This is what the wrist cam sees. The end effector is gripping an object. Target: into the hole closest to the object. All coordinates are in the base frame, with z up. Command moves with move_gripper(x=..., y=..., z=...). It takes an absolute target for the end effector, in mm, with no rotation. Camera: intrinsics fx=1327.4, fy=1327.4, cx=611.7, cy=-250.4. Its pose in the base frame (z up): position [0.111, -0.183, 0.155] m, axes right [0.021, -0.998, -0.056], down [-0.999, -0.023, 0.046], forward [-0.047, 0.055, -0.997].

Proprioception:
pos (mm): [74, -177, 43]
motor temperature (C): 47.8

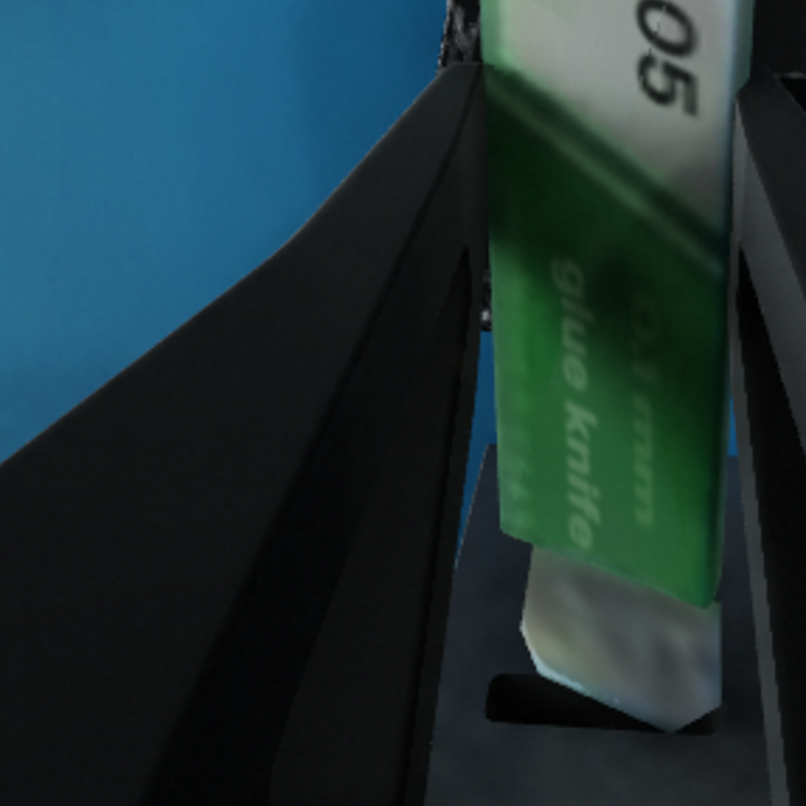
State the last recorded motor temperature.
47.8 C
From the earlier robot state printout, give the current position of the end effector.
[74, -177, 43]
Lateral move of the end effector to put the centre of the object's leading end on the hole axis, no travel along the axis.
move_gripper(x=74, y=-176, z=41)
